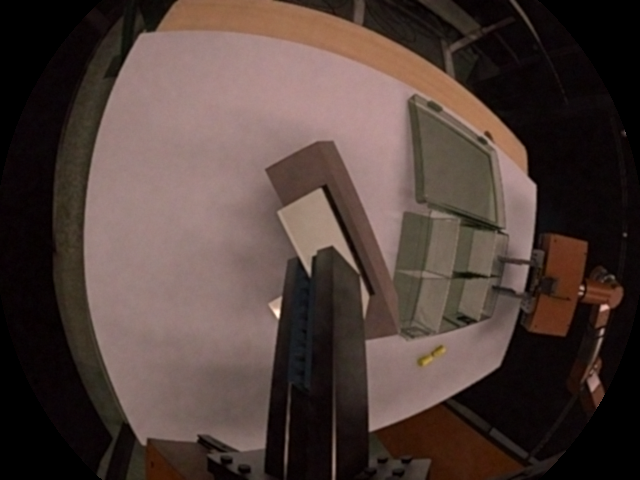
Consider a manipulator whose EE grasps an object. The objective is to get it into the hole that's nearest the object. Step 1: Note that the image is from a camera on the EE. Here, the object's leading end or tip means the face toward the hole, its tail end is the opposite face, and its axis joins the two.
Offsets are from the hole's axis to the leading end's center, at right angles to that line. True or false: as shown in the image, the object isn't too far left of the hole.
False

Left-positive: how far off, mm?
1.6 mm

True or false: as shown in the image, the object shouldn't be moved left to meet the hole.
True

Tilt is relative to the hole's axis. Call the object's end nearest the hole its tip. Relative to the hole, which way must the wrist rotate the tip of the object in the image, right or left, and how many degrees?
Left, 3.3 degrees

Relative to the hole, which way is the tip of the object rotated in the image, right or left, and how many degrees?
Right, 3.3 degrees
